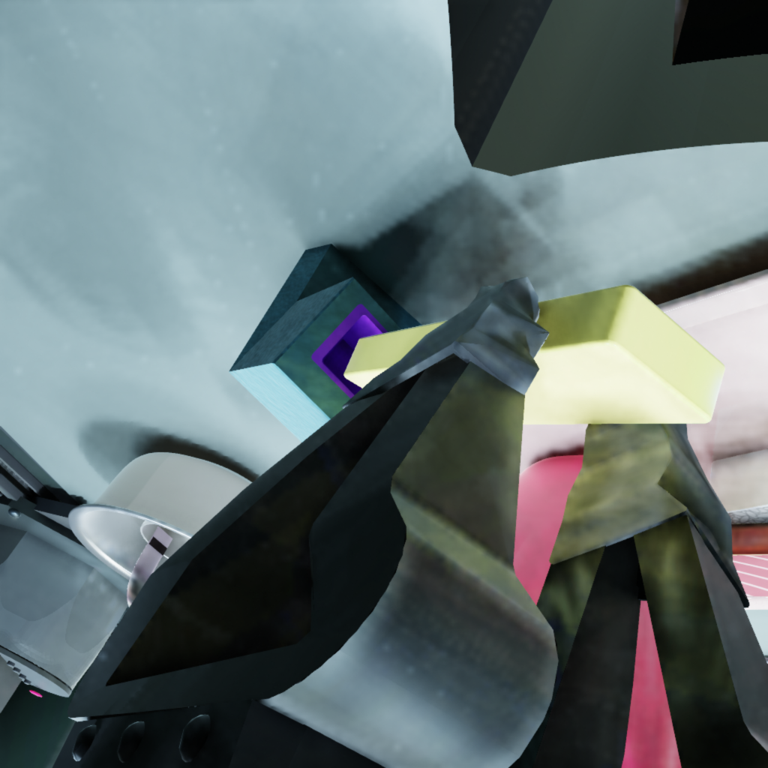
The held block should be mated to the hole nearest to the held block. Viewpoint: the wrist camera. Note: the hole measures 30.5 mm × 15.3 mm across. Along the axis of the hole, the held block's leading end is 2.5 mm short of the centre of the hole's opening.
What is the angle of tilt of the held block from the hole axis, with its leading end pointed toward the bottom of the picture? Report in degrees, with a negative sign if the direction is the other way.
1
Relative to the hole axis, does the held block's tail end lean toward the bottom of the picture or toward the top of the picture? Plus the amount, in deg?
1° up
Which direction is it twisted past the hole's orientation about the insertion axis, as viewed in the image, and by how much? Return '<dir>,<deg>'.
counterclockwise,16
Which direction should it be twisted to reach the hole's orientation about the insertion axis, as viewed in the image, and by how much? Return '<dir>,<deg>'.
clockwise,16
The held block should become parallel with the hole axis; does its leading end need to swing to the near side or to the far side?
far side
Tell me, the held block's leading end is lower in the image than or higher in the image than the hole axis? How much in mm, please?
0.1 mm higher
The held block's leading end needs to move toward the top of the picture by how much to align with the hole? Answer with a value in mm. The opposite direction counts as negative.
-0.1
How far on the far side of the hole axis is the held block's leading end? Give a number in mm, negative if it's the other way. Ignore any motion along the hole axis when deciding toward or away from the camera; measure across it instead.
-0.1
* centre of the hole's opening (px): (387, 383)
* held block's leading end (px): (391, 382)
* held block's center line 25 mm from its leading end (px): (459, 376)
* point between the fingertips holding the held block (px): (568, 347)
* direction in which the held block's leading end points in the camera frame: [-0.54, 0.05, 0.84]
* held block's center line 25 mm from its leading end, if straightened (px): (444, 379)
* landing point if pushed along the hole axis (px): (386, 383)
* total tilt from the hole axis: 8°
